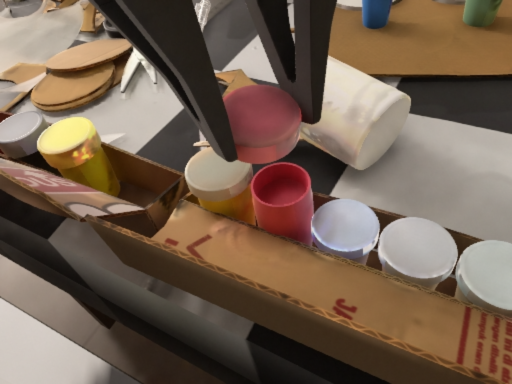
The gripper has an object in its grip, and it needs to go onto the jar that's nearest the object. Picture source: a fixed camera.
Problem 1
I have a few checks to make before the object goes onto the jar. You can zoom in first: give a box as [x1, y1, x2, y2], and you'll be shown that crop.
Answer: [160, 40, 350, 230]
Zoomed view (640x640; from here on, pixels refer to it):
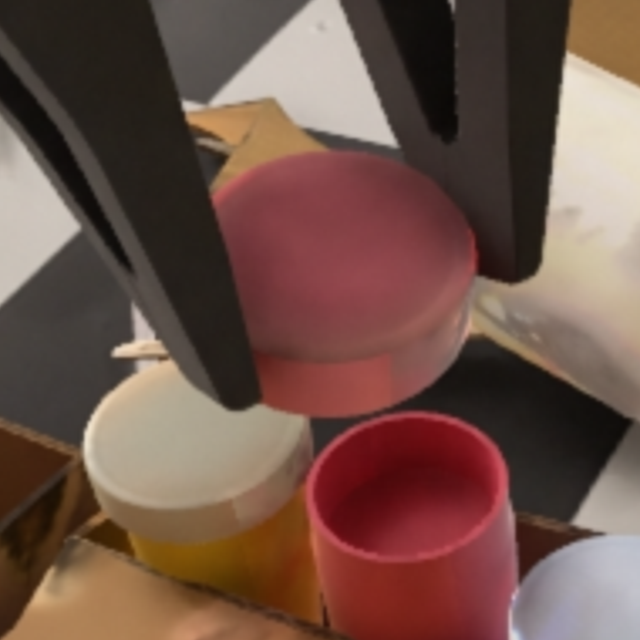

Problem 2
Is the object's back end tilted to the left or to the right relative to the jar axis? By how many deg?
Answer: 6° right

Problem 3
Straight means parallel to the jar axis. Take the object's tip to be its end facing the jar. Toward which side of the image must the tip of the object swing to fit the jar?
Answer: Right

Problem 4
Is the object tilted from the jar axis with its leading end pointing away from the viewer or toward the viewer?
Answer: away

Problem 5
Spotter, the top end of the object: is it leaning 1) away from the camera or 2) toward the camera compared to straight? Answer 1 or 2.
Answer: 2

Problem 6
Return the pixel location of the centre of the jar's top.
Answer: (405, 483)

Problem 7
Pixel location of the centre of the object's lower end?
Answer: (330, 307)

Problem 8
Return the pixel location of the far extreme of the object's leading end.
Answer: (317, 207)

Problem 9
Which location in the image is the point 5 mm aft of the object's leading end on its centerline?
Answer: (329, 275)

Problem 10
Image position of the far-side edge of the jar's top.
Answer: (392, 413)

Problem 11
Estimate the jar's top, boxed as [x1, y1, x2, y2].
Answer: [305, 412, 507, 562]

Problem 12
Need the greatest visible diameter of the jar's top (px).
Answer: 203

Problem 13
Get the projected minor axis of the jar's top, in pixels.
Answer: 148

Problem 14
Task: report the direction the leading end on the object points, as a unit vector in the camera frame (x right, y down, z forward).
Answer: [0.03, 0.54, 0.84]

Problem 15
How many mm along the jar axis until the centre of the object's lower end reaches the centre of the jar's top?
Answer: 28.2 mm

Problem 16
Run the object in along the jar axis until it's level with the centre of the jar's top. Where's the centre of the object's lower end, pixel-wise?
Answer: (362, 482)
